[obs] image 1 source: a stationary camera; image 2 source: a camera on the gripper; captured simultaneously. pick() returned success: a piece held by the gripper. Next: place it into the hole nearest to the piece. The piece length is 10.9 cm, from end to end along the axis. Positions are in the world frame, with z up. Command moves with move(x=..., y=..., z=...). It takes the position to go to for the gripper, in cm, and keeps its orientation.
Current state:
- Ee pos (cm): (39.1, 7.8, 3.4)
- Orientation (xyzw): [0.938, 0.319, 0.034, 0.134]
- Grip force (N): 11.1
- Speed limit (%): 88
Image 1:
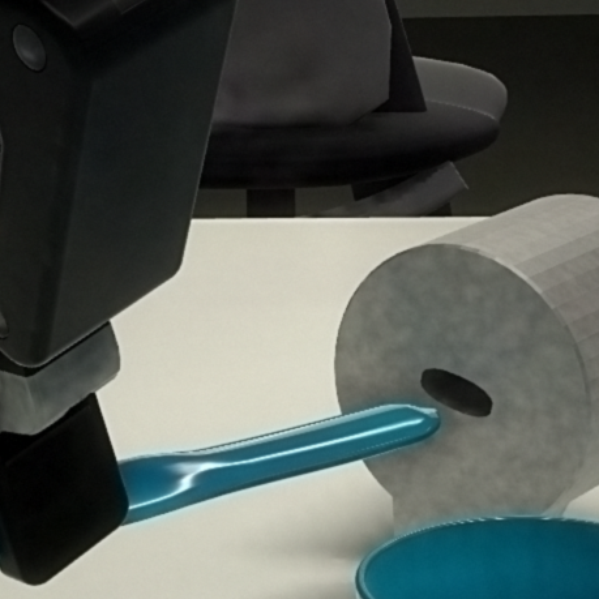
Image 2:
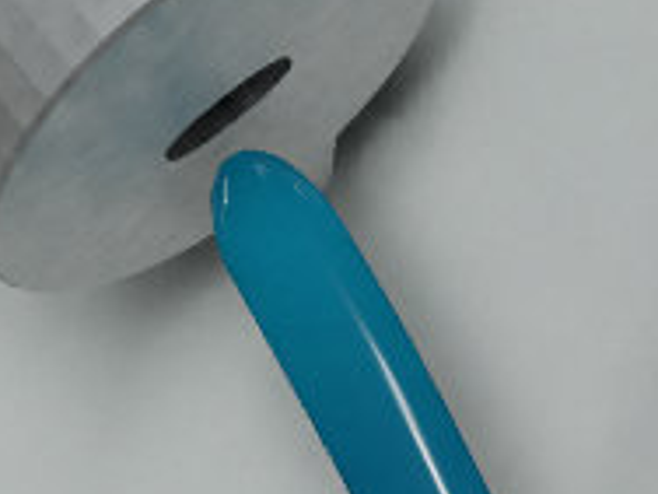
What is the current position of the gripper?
(39.1, 7.8, 3.4)
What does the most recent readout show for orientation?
[0.938, 0.319, 0.034, 0.134]
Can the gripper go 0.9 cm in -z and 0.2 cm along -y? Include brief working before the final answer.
Now at (39.1, 7.8, 3.4)
Move by (0.0, -0.2, -0.9)
x: 39.1 + 0.0 = 39.1
y: 7.8 - 0.2 = 7.6
z: 3.4 - 0.9 = 2.5
=> move(x=39.1, y=7.6, z=2.5)
